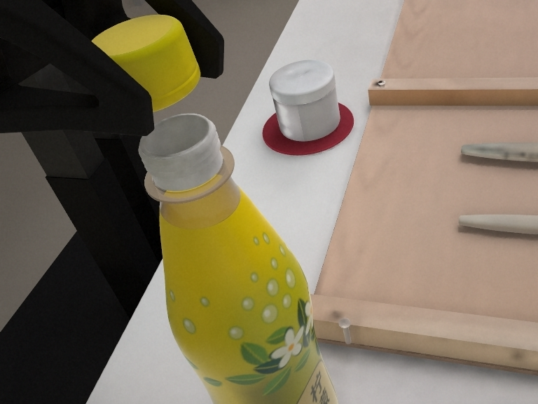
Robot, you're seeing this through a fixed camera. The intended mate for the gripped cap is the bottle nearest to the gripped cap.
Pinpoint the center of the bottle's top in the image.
(175, 134)
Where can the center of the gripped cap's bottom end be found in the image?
(152, 88)
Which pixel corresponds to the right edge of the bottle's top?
(211, 121)
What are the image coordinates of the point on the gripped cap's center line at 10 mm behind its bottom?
(141, 59)
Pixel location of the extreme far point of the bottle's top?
(168, 116)
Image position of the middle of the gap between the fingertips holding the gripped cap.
(187, 86)
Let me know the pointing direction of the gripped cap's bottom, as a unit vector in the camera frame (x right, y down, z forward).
[0.22, 0.75, 0.63]
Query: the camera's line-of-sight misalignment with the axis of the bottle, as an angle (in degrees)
58.7
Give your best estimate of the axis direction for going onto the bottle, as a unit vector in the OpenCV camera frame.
[0.20, 0.73, 0.65]
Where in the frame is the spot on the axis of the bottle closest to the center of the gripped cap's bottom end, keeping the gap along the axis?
(156, 84)
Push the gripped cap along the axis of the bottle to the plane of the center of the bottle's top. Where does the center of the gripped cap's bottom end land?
(172, 139)
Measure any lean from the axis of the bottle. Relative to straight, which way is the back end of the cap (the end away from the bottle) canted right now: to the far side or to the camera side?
Far side
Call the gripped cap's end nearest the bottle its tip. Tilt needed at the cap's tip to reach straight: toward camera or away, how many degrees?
Away, 1.8°
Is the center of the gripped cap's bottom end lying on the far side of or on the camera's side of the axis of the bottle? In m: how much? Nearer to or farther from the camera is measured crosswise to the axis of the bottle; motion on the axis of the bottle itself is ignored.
0.002 m to the camera's side
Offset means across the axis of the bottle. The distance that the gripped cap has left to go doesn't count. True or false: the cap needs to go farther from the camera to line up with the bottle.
True
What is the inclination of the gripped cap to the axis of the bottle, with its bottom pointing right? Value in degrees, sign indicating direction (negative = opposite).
0.5
